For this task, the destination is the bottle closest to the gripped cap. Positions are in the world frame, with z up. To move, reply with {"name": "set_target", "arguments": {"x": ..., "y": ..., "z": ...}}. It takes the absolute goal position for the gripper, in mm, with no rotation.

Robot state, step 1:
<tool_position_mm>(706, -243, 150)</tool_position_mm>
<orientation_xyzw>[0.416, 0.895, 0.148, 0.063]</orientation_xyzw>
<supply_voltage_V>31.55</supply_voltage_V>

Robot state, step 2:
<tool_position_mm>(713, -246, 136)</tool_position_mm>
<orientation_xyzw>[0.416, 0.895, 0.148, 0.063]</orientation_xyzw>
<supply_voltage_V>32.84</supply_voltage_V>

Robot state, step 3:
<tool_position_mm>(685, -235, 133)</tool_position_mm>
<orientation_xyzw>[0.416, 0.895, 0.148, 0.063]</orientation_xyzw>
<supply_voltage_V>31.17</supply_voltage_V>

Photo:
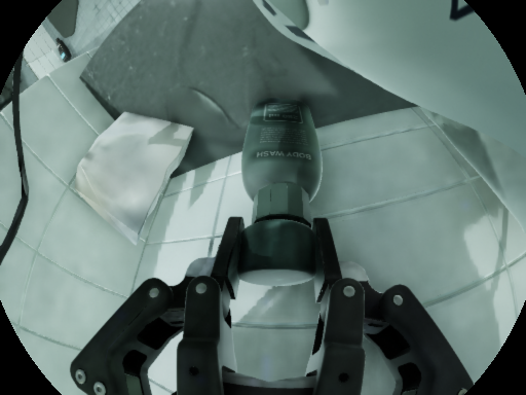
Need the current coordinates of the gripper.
(685, -235, 133)
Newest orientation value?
[0.416, 0.895, 0.148, 0.063]
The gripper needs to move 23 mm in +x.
{"name": "set_target", "arguments": {"x": 708, "y": -235, "z": 133}}
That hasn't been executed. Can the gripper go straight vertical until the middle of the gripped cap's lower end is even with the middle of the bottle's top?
{"name": "set_target", "arguments": {"x": 685, "y": -235, "z": 129}}
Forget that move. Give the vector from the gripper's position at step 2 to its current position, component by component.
(-28, 11, -3)
